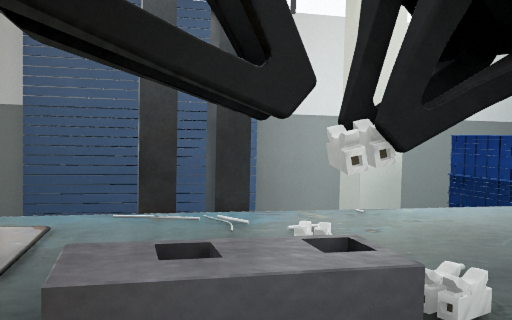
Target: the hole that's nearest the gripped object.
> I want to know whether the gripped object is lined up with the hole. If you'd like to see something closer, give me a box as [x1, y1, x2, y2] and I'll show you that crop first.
[250, 50, 460, 260]
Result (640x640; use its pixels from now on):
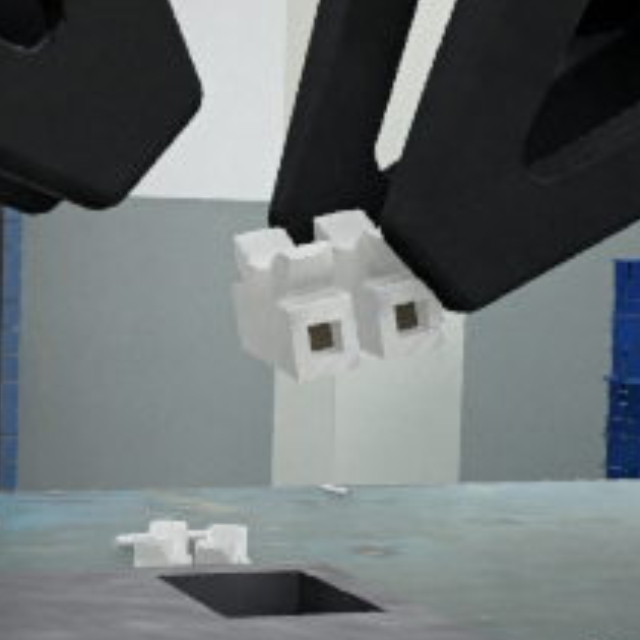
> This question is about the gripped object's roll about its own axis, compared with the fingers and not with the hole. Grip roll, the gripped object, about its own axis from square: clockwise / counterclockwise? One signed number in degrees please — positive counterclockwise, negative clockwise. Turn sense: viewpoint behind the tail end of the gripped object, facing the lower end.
-15
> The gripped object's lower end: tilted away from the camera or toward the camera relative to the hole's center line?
Away
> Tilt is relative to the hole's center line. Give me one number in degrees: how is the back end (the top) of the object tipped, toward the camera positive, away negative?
+11°
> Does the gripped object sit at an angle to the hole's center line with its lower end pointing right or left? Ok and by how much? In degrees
Right, 11 degrees
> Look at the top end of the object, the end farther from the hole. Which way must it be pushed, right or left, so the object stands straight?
Right
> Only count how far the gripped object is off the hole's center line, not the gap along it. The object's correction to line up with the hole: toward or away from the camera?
Toward
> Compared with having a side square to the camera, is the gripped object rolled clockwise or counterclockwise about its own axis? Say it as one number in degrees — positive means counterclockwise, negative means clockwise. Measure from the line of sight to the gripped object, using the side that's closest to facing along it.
+20
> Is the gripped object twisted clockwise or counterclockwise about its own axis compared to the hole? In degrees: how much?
Clockwise, 6 degrees
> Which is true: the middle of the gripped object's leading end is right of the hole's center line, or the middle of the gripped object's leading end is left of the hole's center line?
Right
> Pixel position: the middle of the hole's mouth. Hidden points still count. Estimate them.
[266, 592]
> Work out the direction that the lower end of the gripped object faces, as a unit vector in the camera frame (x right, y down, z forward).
[0.20, 0.96, 0.20]
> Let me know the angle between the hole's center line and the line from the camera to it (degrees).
78 degrees
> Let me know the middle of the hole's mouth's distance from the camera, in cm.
16.7 cm
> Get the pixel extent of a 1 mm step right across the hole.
9.1
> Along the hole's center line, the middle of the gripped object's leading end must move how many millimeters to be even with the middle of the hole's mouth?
27.1 mm
